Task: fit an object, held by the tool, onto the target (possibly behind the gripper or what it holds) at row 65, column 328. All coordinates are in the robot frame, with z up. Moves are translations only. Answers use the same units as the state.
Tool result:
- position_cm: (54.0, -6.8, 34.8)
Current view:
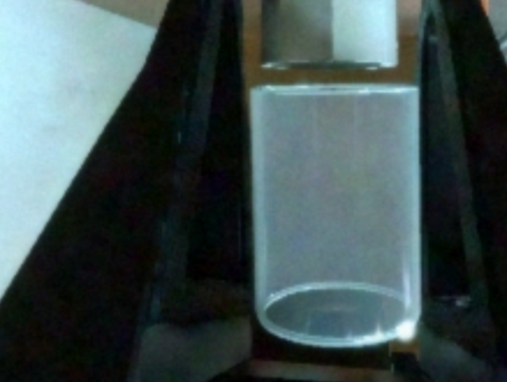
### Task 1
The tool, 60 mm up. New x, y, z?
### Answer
(54.0, -6.8, 40.8)
